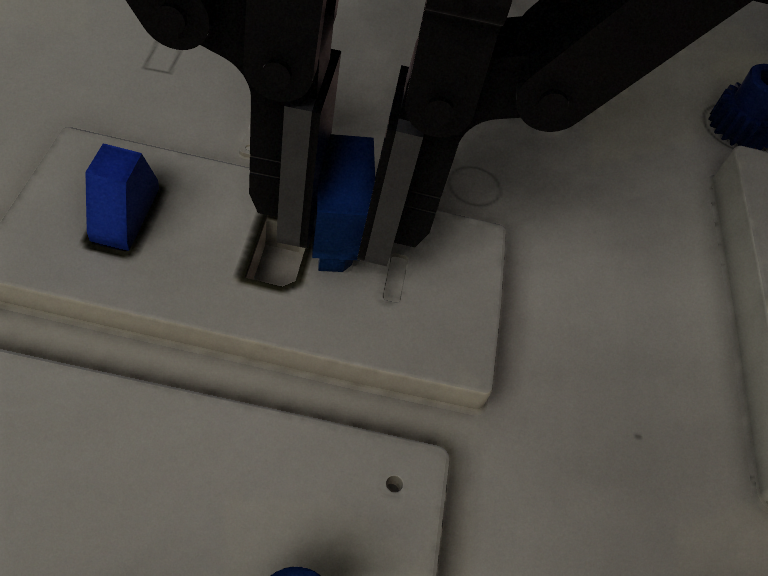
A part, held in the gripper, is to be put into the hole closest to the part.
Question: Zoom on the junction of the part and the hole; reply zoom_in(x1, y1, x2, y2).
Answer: zoom_in(180, 50, 490, 360)
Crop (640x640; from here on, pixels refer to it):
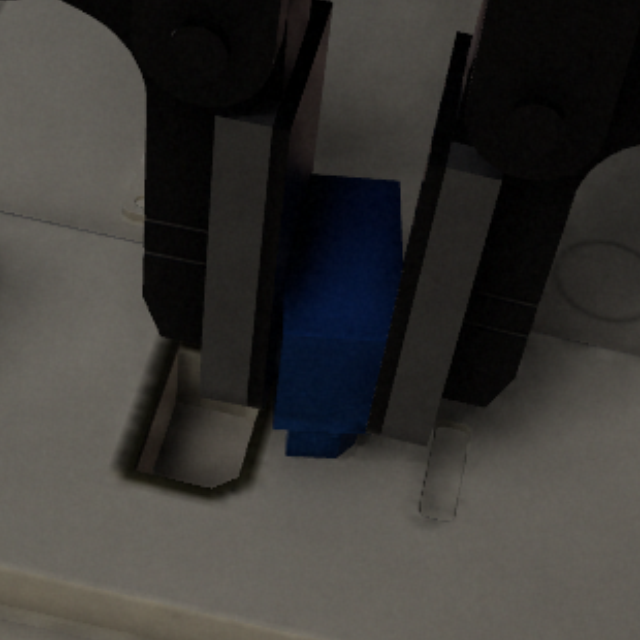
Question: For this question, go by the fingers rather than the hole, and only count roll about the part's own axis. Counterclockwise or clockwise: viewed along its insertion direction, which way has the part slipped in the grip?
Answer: It has slipped counterclockwise in the grip.
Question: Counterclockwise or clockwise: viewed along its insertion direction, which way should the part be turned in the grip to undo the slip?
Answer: It should be turned clockwise in the grip.
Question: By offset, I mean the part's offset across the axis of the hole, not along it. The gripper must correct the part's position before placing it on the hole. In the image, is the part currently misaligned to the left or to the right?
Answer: To the right
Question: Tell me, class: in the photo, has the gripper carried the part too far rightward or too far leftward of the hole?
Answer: It has carried it too far rightward.
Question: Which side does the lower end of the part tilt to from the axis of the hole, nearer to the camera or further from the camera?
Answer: further
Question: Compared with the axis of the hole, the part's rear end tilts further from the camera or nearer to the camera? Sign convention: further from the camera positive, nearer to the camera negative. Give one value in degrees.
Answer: -6
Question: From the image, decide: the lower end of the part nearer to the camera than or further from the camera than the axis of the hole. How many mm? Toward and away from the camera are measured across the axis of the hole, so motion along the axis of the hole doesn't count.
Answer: further, 3.1 mm
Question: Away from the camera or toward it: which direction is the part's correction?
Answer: Toward the camera.
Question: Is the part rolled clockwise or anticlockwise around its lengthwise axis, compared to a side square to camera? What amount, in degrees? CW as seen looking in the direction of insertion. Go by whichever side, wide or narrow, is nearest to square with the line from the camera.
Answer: anticlockwise, 7°
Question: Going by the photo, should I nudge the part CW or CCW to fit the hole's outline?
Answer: Nudge it 12° CW.
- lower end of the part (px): (320, 396)
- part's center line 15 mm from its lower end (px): (333, 320)
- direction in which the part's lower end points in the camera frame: [-0.15, 0.50, 0.86]
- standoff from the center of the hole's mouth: 1.5 mm
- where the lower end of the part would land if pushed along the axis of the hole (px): (319, 404)
